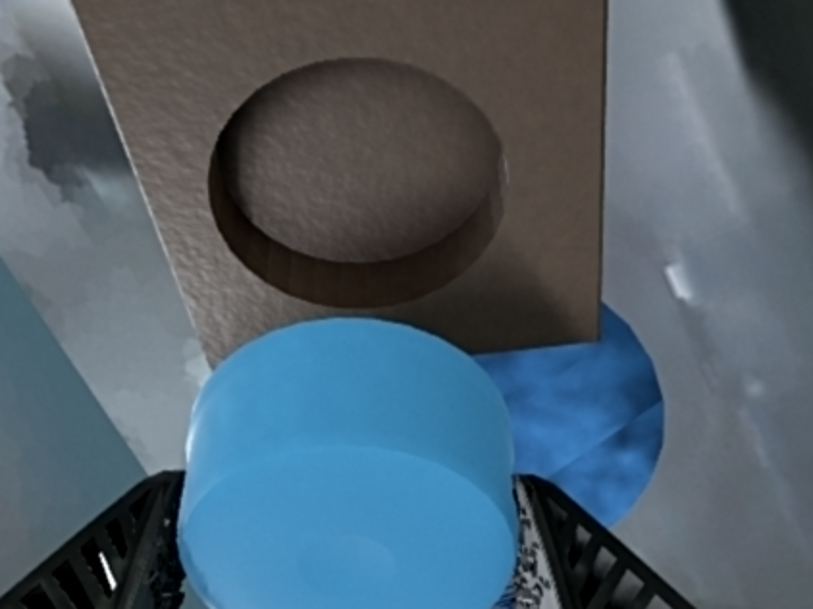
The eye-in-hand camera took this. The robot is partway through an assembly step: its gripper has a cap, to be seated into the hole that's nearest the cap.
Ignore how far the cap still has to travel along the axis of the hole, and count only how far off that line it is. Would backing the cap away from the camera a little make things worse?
Yes
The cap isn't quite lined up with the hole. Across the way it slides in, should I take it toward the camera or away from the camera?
toward
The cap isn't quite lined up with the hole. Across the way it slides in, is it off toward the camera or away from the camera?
away
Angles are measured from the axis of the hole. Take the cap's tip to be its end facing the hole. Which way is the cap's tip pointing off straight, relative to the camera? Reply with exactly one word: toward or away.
away
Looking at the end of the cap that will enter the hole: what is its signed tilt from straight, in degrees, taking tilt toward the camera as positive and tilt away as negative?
-5.0°
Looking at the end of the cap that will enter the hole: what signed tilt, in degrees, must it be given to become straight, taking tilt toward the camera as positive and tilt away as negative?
5.0°
